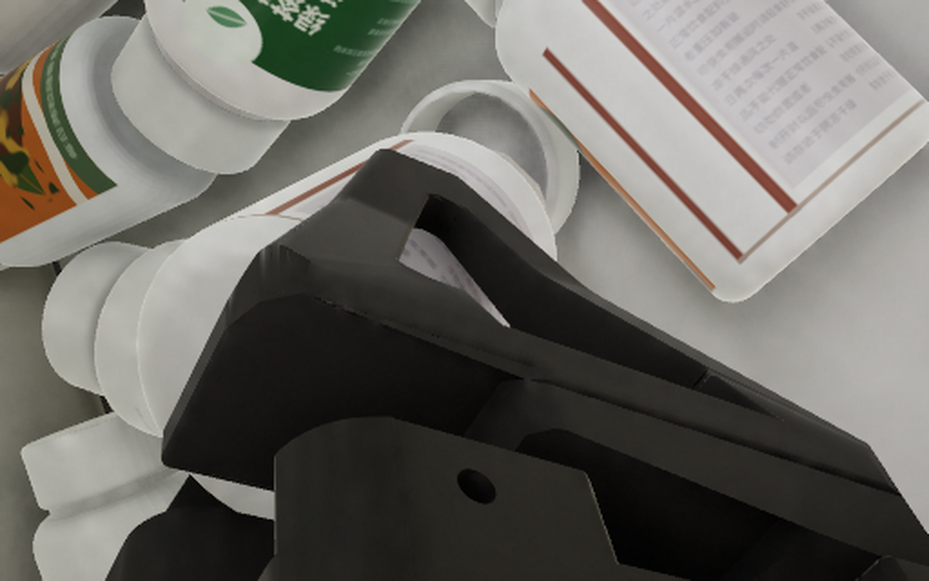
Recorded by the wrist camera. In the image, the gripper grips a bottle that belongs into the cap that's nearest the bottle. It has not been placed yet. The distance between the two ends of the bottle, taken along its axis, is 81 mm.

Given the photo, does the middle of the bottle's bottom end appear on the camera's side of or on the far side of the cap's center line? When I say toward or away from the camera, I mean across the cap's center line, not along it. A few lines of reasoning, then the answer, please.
Leading end at (471, 225), cap at (469, 176)
Gap along the axis ≈ 9.3 mm
Pushed straight in, it lands at (491, 219)
Its miss has a component of 11.2 px towards the camera
Scale that way ≈ 4.15 px/mm
Offset = 11.2 / 4.15 = 2.7 mm
Answer: camera's side
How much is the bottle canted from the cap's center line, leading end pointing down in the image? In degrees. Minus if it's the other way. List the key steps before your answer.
Leading end at (471, 225)
20 mm back along its center line: (436, 255)
If it were straight, that would be at (422, 240)
The difference has a component of 18.0 px down in the image
At about 5.35 px/mm, that's 18.0 / 5.35 = 3.4 mm
Its tail end leans asin(3.4 / 20) = 10° that way, so its leading end points up in the image
Answer: -10
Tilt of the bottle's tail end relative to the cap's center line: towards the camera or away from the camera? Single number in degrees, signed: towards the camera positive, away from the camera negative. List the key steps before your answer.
Leading end at (471, 225)
20 mm back along its center line: (436, 255)
If it were straight, that would be at (422, 240)
The difference has a component of 8.9 px towards the camera
At about 4.55 px/mm, that's 8.9 / 4.55 = 2.0 mm
Its tail end leans asin(2.0 / 20) = 6° that way, so its leading end points away from the camera
Answer: +6
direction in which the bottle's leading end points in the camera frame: [0.34, -0.34, 0.88]
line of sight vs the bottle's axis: 26 deg
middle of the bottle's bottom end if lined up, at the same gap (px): (448, 180)
